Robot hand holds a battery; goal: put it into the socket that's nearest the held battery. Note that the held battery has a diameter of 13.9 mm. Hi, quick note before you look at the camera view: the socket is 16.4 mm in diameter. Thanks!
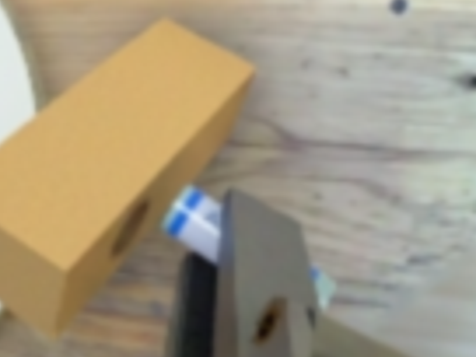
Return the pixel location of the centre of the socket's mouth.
(130, 229)
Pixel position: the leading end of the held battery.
(174, 205)
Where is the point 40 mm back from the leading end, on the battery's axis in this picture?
(297, 287)
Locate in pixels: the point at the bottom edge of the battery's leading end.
(159, 226)
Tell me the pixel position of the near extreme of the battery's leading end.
(172, 203)
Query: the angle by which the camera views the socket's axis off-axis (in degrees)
77.2°
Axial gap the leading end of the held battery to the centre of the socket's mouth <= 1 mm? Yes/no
No
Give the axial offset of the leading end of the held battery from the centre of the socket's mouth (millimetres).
6 mm
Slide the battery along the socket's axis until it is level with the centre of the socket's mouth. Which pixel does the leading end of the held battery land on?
(155, 194)
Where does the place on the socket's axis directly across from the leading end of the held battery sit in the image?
(149, 240)
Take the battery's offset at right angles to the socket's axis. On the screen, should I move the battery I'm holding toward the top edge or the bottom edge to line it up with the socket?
bottom
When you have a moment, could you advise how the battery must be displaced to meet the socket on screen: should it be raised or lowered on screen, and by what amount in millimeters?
Lowered, 11 mm
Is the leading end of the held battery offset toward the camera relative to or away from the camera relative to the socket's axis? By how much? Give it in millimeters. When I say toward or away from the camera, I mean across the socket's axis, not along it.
Can't tell exactly from this view: probably between 3 mm toward and 14 mm away. I'd look again from closer, or from another side.
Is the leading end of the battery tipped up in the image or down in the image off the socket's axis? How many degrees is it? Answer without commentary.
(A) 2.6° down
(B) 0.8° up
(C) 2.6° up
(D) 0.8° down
C
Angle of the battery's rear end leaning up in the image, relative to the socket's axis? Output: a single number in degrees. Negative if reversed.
-2.6
